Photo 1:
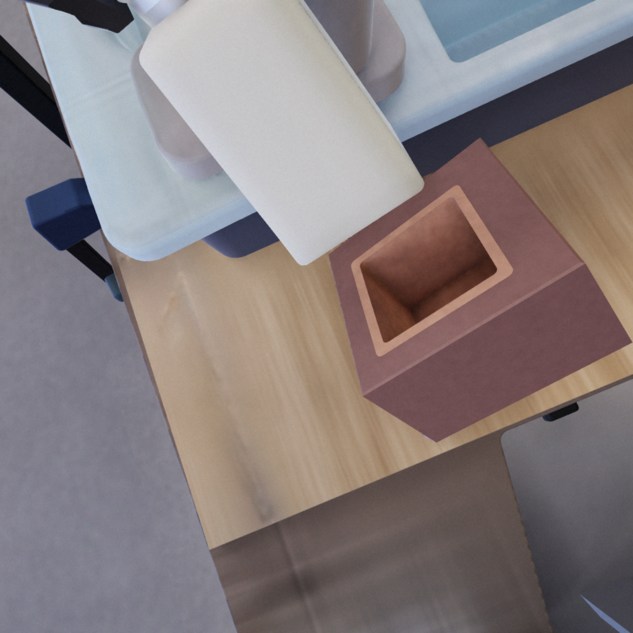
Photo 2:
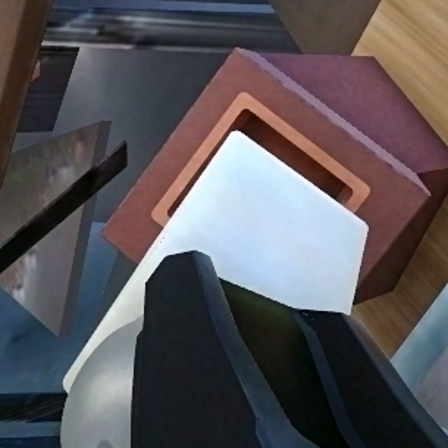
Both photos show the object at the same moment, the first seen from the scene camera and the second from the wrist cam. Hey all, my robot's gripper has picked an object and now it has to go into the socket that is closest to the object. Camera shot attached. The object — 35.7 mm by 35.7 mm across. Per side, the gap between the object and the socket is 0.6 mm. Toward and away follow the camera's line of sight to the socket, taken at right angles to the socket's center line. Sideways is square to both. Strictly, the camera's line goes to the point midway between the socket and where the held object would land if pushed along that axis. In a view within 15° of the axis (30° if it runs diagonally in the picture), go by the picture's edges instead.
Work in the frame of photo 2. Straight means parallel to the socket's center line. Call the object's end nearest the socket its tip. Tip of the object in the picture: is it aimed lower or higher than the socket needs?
higher
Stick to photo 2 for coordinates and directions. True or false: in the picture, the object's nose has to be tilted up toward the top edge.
False
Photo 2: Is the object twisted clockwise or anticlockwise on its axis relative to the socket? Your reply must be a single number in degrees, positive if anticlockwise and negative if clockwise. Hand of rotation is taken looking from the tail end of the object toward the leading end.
1.1
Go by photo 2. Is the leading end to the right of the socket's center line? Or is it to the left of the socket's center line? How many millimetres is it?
3.7 mm right
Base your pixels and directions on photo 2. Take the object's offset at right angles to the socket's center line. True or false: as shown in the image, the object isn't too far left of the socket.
True
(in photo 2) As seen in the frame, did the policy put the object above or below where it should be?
Below
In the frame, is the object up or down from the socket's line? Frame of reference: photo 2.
It's down from the line in the frame.
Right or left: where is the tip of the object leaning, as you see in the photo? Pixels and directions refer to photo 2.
right
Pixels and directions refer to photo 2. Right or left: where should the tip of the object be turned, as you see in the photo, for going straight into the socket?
left
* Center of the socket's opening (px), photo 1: [419, 266]
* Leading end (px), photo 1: [351, 196]
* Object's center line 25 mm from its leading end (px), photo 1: [294, 120]
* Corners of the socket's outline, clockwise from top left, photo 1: [358, 263], [452, 195], [499, 270], [383, 344]
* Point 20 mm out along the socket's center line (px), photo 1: [380, 227]
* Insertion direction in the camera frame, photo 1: [0.65, 0.47, 0.60]
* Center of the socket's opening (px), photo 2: [258, 203]
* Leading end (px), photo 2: [257, 237]
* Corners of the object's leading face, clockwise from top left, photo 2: [236, 127], [370, 223], [276, 342], [150, 250]
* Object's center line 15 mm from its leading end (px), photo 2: [245, 263]
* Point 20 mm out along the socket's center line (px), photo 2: [247, 218]
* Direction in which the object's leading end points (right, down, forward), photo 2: [0.14, -0.16, 0.98]
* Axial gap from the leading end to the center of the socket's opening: 31.0 mm
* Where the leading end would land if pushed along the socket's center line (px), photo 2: [272, 210]
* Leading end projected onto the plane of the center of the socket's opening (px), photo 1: [413, 259]
